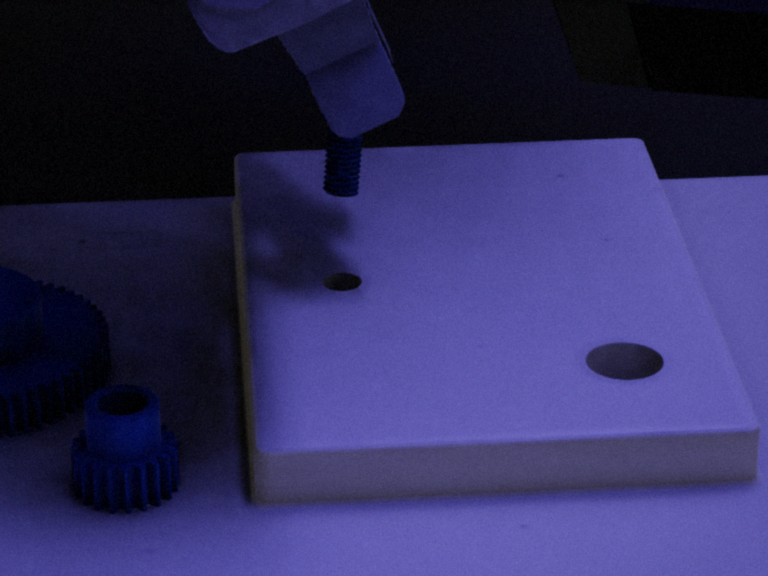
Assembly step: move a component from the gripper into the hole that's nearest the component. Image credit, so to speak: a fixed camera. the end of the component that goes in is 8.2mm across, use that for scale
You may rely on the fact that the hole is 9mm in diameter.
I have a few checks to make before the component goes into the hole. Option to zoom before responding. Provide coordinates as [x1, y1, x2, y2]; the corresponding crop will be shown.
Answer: [190, 120, 440, 370]
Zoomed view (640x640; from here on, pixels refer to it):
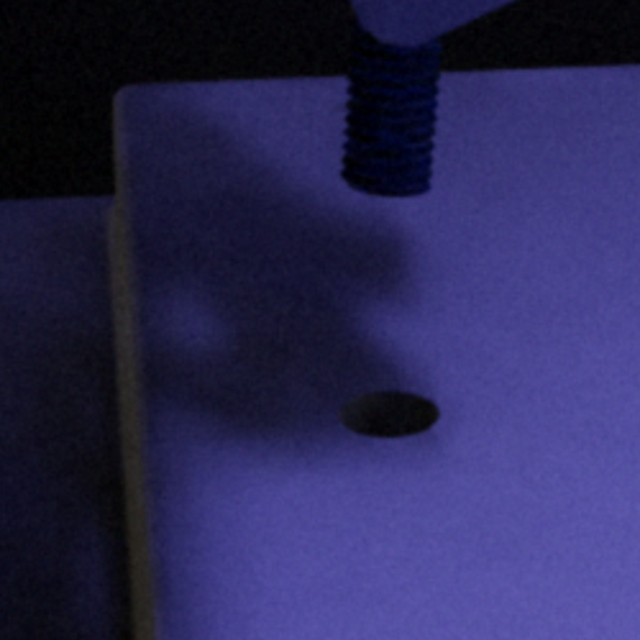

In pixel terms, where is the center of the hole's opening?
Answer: (388, 413)

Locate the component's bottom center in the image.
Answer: (385, 184)

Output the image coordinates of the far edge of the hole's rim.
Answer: (388, 390)

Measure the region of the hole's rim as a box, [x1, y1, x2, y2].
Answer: [339, 391, 438, 436]

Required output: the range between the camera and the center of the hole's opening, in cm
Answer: 61.6 cm

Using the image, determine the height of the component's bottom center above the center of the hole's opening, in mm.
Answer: 22.6 mm

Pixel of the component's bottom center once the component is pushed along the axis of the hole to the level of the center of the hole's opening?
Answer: (388, 410)

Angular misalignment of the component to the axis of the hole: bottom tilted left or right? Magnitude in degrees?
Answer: Left, 5°

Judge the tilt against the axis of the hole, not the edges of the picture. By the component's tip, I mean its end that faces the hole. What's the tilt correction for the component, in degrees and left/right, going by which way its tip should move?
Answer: 5° right

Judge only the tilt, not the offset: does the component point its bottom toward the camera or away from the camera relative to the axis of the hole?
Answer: Toward

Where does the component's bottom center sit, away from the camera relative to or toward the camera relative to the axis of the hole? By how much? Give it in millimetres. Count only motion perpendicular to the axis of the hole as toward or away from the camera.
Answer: Away, 0.6 mm
